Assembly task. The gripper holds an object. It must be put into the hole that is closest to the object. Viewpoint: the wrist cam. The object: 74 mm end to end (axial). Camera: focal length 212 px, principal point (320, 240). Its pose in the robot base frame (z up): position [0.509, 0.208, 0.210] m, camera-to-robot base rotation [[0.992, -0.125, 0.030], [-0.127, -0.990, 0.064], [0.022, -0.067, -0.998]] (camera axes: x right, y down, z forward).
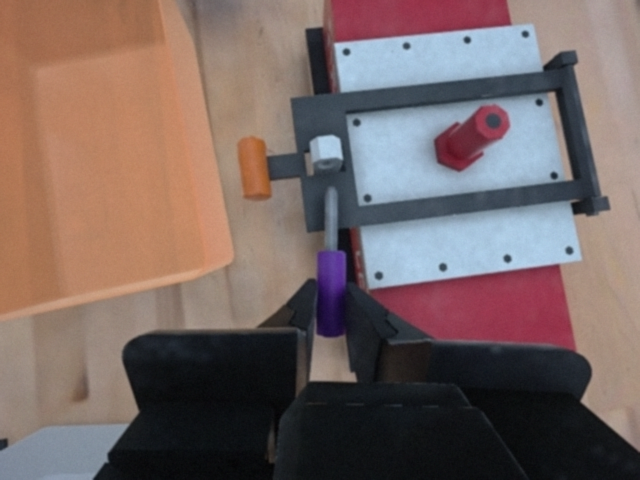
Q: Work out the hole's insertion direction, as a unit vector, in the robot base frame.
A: [0.00, 1.00, 0.01]

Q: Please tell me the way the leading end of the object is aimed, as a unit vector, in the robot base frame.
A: [0.14, 0.99, -0.06]

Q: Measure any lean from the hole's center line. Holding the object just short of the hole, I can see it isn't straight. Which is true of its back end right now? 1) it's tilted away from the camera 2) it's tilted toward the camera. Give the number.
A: 2

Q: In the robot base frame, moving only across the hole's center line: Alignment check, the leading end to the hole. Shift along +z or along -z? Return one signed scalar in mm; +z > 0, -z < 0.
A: -3.4

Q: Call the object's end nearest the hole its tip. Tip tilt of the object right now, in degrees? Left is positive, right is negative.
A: -7.7°

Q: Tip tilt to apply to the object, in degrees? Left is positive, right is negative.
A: +7.7°
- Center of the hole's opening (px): (327, 164)
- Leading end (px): (331, 187)
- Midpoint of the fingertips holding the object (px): (329, 290)
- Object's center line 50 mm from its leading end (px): (330, 283)
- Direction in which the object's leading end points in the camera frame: [0.01, -0.99, 0.13]
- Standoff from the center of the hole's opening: 13.6 mm
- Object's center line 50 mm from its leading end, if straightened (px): (344, 281)
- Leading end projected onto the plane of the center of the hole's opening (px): (328, 162)
